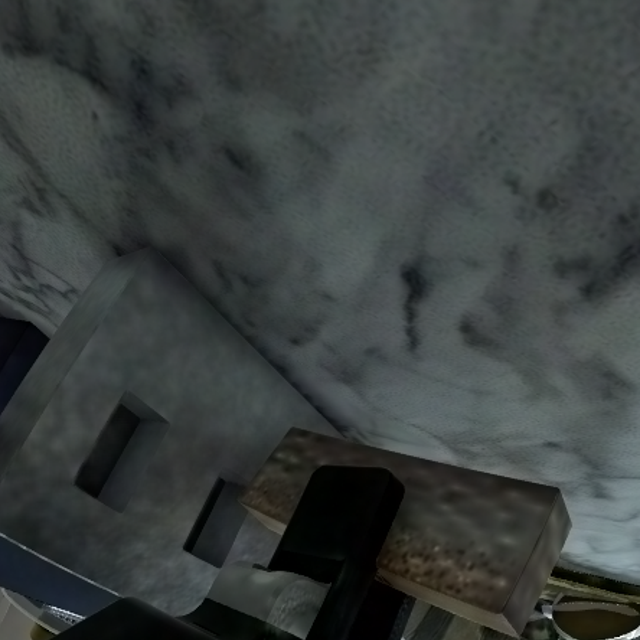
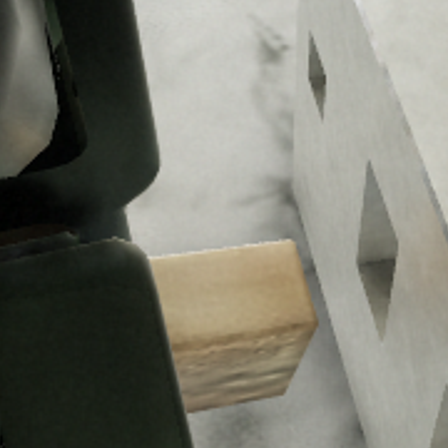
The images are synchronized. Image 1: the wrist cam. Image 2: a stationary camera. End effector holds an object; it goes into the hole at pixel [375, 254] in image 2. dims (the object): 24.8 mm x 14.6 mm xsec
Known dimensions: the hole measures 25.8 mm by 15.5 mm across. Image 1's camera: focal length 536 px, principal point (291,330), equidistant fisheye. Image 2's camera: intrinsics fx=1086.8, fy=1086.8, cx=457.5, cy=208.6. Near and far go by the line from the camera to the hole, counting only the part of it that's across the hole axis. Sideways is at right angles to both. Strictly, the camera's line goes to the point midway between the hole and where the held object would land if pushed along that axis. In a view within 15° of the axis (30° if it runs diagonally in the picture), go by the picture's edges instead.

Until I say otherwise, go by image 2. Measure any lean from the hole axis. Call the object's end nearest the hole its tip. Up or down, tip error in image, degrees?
Down 2°

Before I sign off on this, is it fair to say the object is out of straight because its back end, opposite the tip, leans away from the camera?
No

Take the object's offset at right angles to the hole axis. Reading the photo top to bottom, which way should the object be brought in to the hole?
Toward the top

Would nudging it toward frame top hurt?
No

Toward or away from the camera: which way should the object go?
Toward the camera

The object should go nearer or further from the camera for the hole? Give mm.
Nearer, 14 mm.

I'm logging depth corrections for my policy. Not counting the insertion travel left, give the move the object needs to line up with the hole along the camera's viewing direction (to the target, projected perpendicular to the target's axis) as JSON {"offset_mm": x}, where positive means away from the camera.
{"offset_mm": -14}
